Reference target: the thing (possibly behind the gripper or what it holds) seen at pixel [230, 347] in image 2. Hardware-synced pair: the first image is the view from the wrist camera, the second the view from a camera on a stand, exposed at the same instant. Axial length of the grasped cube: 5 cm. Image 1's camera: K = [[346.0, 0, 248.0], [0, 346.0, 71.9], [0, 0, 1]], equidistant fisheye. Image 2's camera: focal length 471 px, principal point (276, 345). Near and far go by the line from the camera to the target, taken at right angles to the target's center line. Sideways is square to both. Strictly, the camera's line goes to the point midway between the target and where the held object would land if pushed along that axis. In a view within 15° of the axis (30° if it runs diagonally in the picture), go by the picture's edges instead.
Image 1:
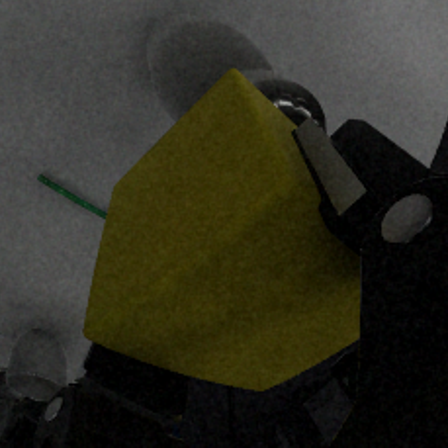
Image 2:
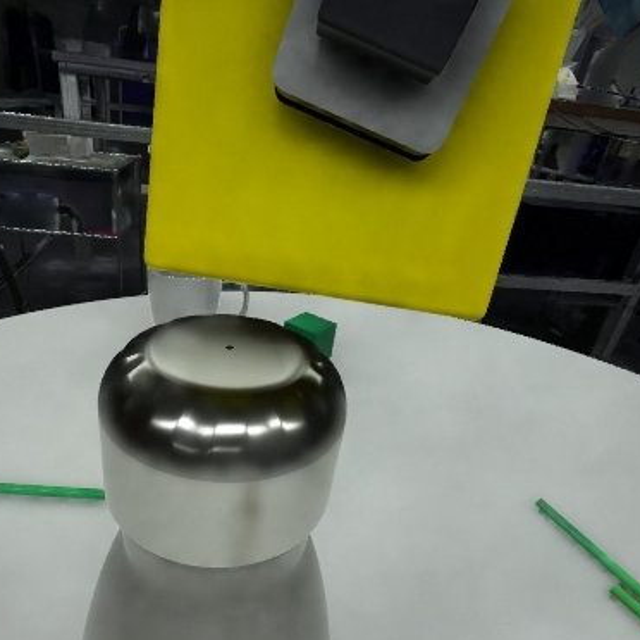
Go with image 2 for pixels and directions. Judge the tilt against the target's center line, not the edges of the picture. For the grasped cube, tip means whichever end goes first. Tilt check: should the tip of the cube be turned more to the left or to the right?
right
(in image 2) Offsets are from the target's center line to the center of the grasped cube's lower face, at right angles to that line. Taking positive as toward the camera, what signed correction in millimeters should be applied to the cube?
+16.0 mm
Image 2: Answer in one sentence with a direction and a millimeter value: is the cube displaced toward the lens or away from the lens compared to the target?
It is displaced 16.0 mm away from the lens.
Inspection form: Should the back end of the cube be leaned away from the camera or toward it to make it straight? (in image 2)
The back end should be leaned 9° toward the camera.
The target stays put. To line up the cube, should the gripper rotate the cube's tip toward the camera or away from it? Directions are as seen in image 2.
Rotate the tip 9° away from the camera.
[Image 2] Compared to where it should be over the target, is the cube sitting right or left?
right
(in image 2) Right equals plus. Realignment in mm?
-12.4 mm
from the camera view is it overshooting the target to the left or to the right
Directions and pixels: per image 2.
to the right
